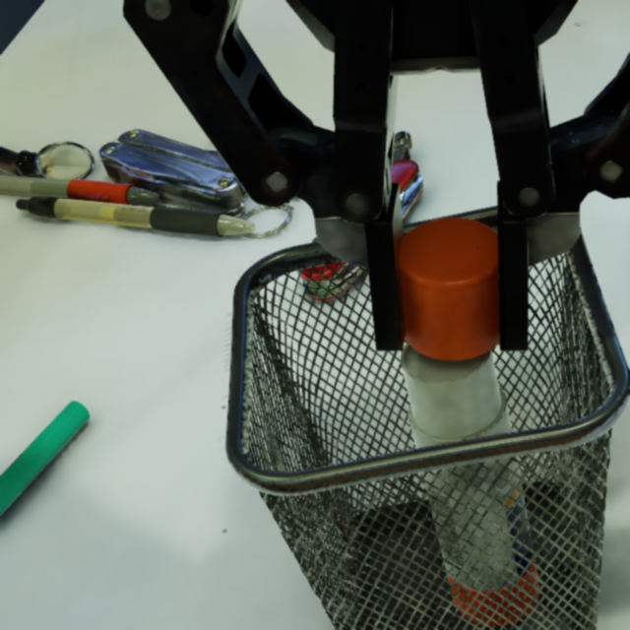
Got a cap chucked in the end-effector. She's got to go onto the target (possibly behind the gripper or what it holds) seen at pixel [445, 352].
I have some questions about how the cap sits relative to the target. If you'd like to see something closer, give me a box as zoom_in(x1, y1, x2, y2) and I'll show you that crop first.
zoom_in(350, 190, 610, 450)
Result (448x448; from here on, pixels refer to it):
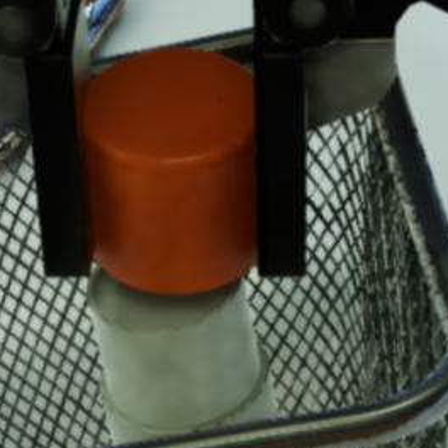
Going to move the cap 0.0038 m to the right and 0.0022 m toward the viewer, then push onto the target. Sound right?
No. That move goes the wrong way. Tilt the cap's back end 6 degrees to the left and 4 degrees away from the viewer, pivoting on its bottom. Move the cap 0.0038 m to the left and 0.0022 m toward the viewer. Then push it straight on.
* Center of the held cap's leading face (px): (179, 232)
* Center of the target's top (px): (163, 280)
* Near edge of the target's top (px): (174, 331)
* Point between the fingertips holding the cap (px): (178, 243)
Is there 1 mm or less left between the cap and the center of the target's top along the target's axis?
No
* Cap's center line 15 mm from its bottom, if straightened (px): (163, 153)
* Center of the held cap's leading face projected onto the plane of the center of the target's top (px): (186, 267)
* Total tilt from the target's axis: 7 degrees
